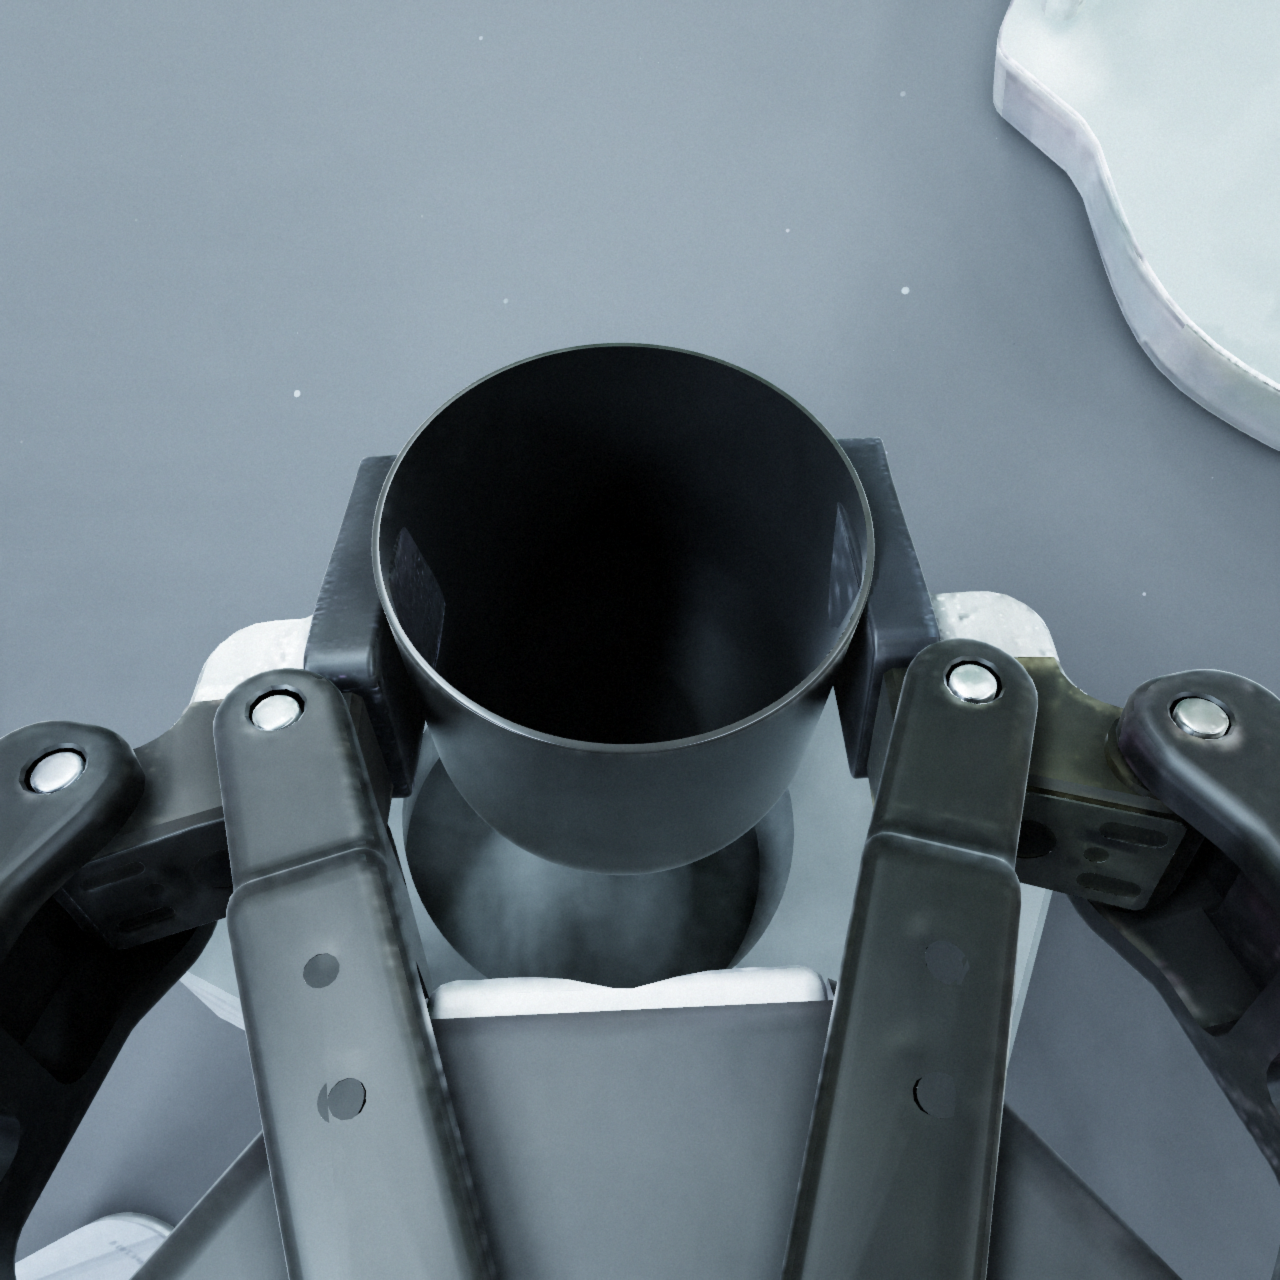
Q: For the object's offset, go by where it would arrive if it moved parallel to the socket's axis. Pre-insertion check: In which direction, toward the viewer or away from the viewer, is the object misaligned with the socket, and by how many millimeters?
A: Away from the viewer, 9.9 mm
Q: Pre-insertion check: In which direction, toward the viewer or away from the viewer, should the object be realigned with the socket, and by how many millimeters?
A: Toward the viewer, 9.9 mm
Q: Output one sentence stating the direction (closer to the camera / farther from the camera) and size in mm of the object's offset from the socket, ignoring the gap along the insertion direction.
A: The object is 9.9 mm farther from the camera.
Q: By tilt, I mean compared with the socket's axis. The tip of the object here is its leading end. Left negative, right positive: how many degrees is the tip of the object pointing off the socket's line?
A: 8°
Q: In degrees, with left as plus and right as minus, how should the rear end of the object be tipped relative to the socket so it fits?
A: -8°
